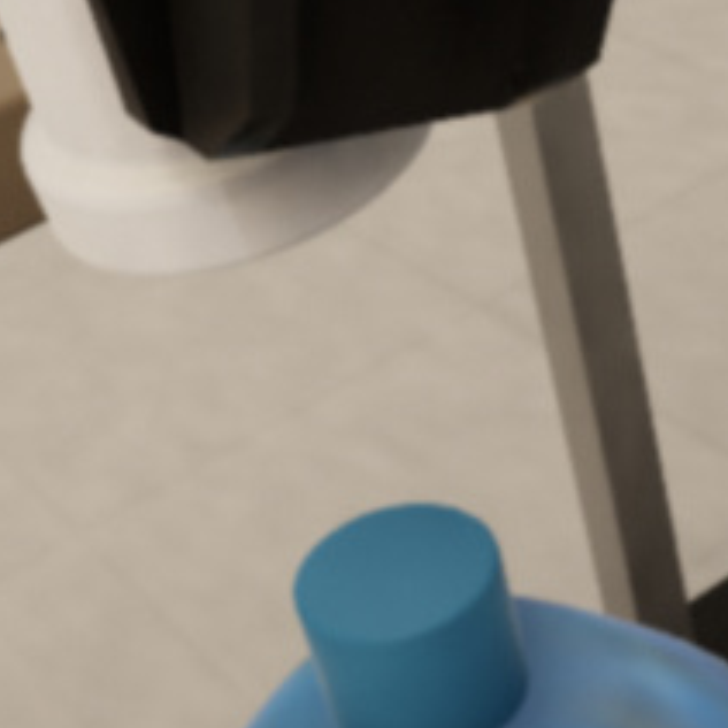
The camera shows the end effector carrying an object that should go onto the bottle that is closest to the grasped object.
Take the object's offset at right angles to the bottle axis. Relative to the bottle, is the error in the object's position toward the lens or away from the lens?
Toward the lens

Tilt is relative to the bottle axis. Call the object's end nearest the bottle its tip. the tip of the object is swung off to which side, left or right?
right

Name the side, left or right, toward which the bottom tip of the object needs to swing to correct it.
left

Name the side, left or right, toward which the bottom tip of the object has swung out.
right

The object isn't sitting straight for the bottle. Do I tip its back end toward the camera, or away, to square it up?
Away

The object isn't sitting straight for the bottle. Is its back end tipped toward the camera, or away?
Toward

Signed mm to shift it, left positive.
-1.7 mm

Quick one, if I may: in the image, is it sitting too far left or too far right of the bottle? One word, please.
left
